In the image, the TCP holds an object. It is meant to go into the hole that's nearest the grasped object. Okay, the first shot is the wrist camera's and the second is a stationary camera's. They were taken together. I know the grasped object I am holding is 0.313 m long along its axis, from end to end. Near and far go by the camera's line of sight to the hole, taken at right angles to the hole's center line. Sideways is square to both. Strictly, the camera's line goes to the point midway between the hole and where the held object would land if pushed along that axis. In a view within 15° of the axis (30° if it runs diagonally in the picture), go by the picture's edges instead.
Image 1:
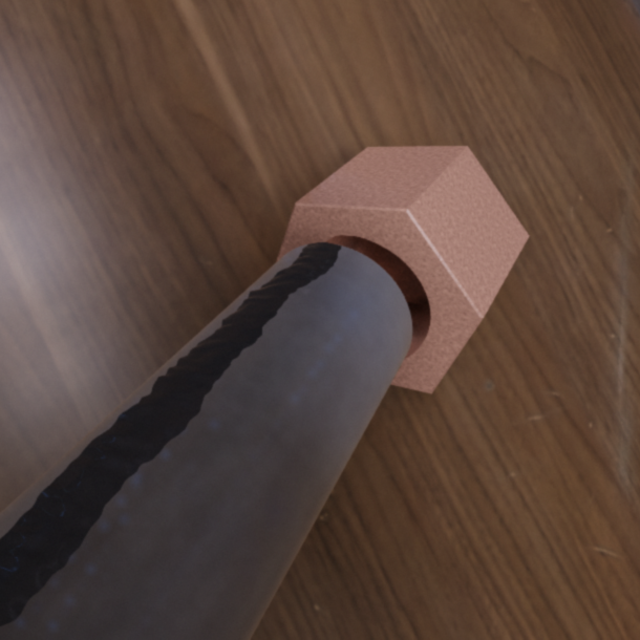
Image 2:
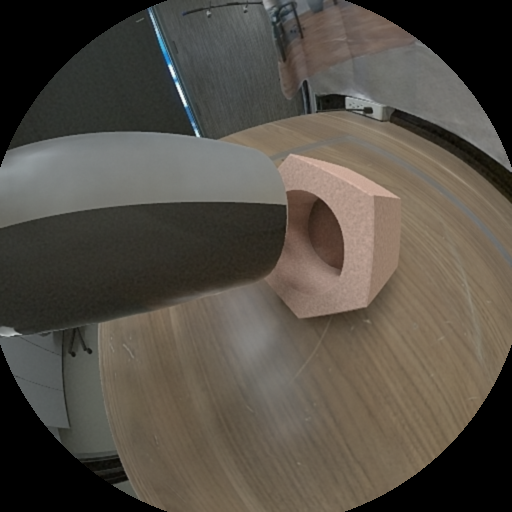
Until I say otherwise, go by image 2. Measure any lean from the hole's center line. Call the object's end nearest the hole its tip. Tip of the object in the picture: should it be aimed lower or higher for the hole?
higher

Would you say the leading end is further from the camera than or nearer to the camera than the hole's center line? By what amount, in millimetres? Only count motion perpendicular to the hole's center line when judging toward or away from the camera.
Nearer, 2.8 mm

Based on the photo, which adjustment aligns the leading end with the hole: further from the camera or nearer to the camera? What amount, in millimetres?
Further, 2.8 mm

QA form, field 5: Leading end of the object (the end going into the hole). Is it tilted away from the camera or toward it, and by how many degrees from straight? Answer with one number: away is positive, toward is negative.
4°

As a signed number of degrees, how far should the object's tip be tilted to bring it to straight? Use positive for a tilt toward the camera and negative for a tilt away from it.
+4°

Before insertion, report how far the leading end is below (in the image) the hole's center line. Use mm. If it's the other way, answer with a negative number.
-15.2

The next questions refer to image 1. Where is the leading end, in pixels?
[337, 314]

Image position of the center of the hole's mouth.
[363, 300]

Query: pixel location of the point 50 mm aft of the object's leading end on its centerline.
[249, 425]

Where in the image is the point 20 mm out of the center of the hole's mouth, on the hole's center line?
[335, 333]

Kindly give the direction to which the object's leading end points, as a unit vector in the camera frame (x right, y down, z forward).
[0.46, -0.39, 0.80]

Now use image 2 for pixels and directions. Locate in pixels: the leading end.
[239, 215]

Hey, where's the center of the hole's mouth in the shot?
[297, 243]

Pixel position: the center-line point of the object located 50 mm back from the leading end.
[78, 229]

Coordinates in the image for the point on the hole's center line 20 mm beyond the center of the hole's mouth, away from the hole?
[261, 254]

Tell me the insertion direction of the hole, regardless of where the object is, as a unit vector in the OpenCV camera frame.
[0.80, -0.23, 0.55]

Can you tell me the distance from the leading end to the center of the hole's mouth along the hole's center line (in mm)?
27.8 mm

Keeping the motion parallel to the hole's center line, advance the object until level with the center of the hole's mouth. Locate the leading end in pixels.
[294, 209]

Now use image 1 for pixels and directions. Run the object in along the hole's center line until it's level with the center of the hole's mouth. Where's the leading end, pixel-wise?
[378, 268]

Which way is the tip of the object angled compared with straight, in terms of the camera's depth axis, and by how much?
Away from the camera, 6°

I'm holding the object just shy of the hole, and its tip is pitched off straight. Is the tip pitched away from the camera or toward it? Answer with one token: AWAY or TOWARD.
AWAY
